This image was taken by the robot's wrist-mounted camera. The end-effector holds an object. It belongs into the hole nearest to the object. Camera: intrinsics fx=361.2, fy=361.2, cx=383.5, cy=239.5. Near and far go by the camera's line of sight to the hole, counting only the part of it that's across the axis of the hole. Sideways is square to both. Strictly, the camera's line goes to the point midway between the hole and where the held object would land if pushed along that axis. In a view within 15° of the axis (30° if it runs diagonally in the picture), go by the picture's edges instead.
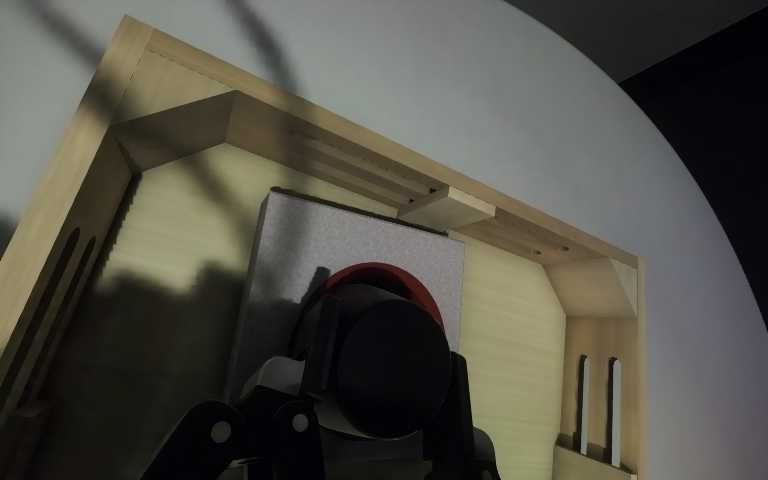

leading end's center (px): (356, 354)
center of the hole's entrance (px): (376, 347)
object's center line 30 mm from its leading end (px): (388, 364)
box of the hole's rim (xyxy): [306, 276, 435, 424]
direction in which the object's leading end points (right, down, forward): [-0.45, 0.15, 0.88]
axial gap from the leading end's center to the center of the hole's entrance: 1.8 mm
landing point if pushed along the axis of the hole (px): (355, 353)
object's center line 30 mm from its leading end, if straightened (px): (389, 364)

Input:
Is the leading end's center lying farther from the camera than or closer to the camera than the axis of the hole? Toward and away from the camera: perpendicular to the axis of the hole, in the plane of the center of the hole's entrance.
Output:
closer

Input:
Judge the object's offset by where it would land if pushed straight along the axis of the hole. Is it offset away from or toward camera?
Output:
Toward

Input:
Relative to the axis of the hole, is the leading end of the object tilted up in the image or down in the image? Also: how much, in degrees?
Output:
up, 0.3°

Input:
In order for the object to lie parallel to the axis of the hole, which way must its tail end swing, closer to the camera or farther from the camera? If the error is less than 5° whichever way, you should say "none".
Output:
none
